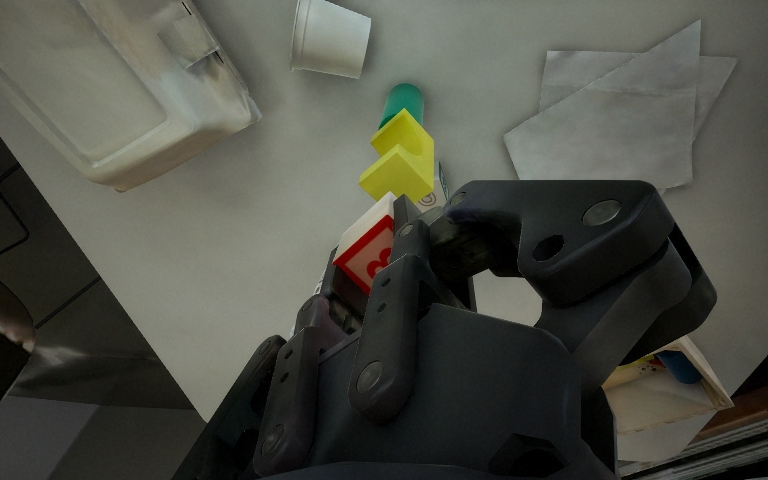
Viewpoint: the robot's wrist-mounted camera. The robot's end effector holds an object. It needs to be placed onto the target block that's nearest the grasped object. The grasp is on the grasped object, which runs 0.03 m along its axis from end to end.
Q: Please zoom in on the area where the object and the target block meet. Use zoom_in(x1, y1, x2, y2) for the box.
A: zoom_in(290, 110, 510, 330)
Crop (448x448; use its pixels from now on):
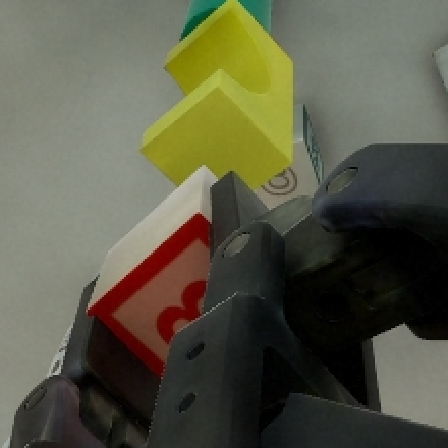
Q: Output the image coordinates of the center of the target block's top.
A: [215, 157]
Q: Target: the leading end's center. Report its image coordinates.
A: [201, 255]
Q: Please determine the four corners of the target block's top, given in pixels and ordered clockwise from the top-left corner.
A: [136, 151], [218, 84], [294, 162], [212, 221]
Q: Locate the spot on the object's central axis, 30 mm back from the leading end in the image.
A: [196, 317]
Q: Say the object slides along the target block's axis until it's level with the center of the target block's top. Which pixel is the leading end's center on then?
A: [215, 163]
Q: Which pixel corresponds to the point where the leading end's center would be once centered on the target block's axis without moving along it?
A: [201, 248]
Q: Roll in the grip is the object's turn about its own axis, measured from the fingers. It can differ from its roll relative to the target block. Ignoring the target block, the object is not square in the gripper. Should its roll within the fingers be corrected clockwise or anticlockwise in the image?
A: Clockwise
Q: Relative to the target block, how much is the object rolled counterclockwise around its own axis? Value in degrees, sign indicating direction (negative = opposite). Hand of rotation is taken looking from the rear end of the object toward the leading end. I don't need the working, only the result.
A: 1
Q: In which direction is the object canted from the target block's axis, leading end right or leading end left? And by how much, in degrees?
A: Left, 1 degree
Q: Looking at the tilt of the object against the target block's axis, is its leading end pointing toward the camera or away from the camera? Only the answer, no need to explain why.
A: Away
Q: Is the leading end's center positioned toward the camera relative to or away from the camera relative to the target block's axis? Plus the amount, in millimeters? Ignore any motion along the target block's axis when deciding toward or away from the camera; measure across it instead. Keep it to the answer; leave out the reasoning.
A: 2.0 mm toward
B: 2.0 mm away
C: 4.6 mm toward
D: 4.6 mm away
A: B
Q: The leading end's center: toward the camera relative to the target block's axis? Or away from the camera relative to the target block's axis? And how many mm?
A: Away, 2.0 mm
